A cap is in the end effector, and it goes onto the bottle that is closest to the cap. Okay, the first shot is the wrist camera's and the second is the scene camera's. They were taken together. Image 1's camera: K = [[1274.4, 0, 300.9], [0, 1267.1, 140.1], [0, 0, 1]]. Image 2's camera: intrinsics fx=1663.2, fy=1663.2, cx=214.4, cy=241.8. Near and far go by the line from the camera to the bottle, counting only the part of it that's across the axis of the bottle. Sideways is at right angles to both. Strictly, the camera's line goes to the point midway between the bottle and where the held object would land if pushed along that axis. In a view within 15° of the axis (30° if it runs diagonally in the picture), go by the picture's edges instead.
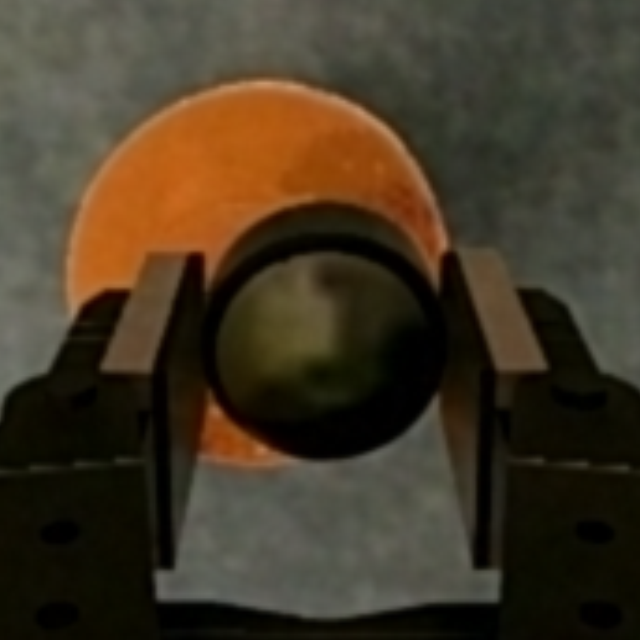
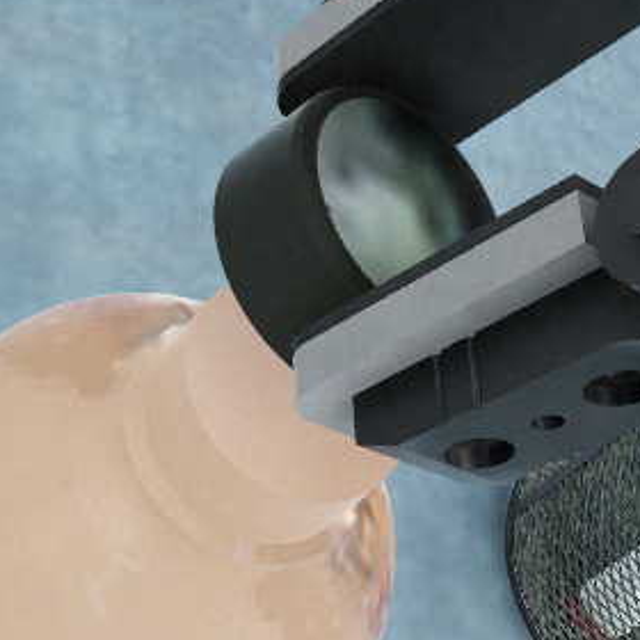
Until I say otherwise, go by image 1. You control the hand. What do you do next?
Tilt the cap's rear end 16° up in the image, pivoting on its leading end. Move the cap 11 mm left. Then slide it straight on.
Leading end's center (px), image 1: x=323, y=307
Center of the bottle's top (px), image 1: x=238, y=301
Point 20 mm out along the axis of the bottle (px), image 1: x=225, y=318
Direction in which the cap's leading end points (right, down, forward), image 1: [0.03, -0.24, 0.97]
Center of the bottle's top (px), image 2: x=300, y=384
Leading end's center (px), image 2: x=317, y=270
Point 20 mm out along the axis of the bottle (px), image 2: x=390, y=294
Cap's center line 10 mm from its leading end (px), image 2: x=382, y=230
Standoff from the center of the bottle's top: 5 mm
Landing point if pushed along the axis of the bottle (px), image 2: x=298, y=291
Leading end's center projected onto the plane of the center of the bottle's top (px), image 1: x=323, y=303

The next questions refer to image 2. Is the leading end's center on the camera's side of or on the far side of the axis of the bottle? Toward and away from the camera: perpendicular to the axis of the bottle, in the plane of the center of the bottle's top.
Far side

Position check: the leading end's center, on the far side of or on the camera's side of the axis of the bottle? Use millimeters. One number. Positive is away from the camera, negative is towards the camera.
+9
